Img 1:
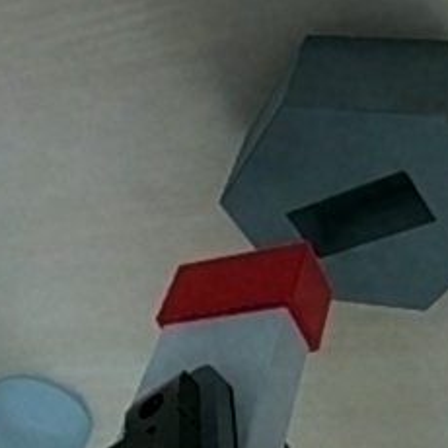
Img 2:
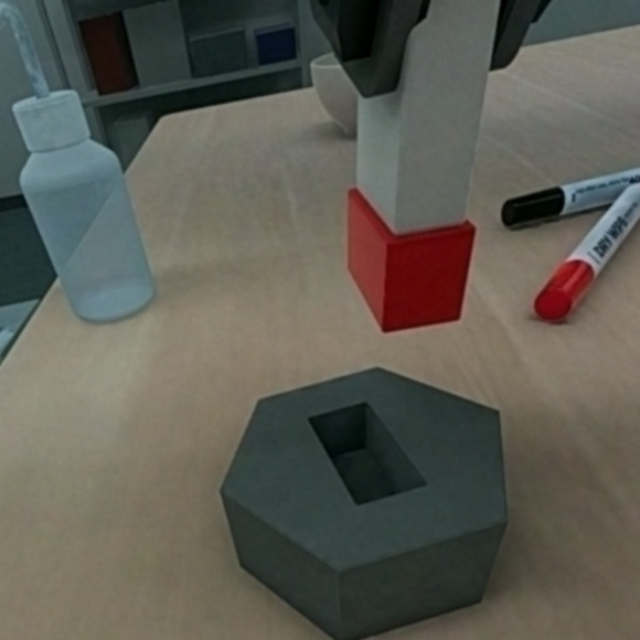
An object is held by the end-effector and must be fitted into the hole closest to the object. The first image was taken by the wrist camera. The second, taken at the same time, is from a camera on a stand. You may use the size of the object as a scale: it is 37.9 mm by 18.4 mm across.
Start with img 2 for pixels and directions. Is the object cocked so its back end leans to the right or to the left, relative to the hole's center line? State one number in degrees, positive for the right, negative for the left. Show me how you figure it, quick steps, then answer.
Leading end at [398, 293]
30 mm back along its center line: [408, 159]
If it were straight, that would be at [406, 159]
The difference has a component of 1.8 px to the right
At about 4.86 px/mm, that's 1.8 / 4.86 = 0.4 mm
Its back end leans asin(0.4 / 30) = 1° that way, so its leading end points to the left
Answer: 1

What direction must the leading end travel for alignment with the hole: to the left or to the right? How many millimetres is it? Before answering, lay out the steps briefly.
Leading end at [398, 293], hole at [362, 448]
Gap along the axis ≈ 34.7 mm
Pushed straight in, it lands at [390, 401]
Its miss has a component of 26.8 px to the right
Scale that way ≈ 3.5 px/mm
Offset = 26.8 / 3.5 = 7.7 mm
Answer: left, 7.7 mm

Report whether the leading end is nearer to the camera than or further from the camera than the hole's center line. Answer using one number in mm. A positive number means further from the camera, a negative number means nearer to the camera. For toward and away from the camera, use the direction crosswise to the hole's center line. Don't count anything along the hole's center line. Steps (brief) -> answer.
Img 2: leading end at [398, 293], hole at [362, 448]
Img 1: leading end at [254, 277], hole at [359, 217]
Let g be the gap along the axis, d the offset away from img 2's camera, and s the offset to the right in img 2
s ≈ 7.7 mm
In img 2 it looks 40.1 mm out along the axis: 0.74 g + 0.67 d - 0.02 s = 40.1
In img 1 it looks -22.9 mm across the axis (right is positive): -0.97 d - 0.23 s = -22.9
Solving: g = 34.7 mm, d = 21.8 mm
Answer: 21.8

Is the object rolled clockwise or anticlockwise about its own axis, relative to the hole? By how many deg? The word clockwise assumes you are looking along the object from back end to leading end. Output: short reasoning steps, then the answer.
Across its leading end, its midline runs from [362, 299] to [433, 286]
Matched to the hole, that would run from [364, 301] to [431, 284]
So it's rolled about 9° clockwise
Answer: clockwise, 9°
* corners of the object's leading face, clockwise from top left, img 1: [177, 263], [308, 239], [334, 291], [207, 311]
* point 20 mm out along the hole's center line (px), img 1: [348, 264]
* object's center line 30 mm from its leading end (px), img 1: [226, 363]
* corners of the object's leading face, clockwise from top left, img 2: [346, 269], [410, 258], [461, 321], [382, 335]
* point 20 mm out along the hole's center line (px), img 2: [363, 389]
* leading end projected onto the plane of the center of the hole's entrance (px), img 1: [282, 194]

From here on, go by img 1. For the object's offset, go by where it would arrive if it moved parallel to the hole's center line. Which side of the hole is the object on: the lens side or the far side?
the lens side

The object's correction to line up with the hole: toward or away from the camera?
Away
